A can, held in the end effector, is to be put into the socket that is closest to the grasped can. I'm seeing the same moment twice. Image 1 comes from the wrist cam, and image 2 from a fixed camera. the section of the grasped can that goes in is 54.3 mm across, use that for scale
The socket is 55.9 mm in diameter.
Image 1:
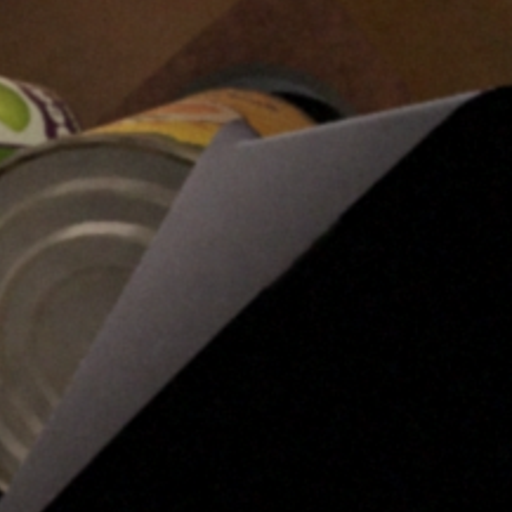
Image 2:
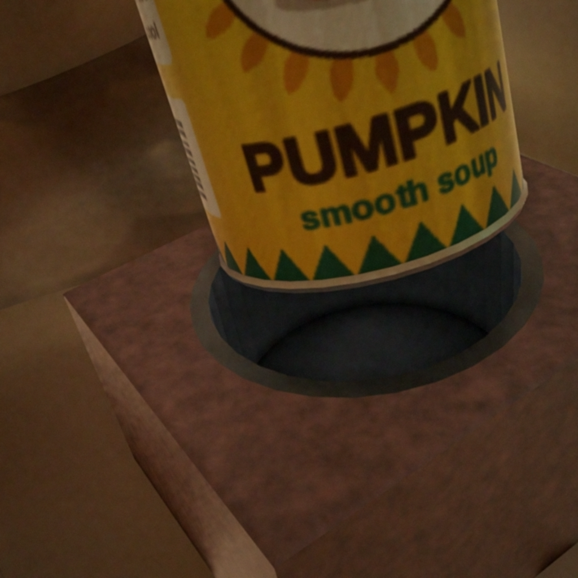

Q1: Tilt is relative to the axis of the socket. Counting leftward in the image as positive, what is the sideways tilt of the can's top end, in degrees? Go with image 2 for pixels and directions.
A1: 6°

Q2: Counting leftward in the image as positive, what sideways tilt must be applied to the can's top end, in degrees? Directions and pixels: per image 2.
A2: -6°

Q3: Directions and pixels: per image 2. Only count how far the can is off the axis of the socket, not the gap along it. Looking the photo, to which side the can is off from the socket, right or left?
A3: Right

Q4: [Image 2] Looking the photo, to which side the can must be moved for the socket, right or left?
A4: Left

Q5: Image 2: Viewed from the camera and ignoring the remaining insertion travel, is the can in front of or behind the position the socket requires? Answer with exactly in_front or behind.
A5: behind

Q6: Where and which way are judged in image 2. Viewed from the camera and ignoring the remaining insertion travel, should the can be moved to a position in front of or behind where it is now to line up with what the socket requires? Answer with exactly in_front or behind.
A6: in_front

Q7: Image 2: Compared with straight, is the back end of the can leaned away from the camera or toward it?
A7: Away from the camera

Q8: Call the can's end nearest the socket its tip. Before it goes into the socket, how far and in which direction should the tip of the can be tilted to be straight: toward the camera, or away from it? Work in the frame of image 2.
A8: 11° away from the camera

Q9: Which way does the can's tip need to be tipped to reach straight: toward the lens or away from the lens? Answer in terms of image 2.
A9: Away from the lens, by 11°.
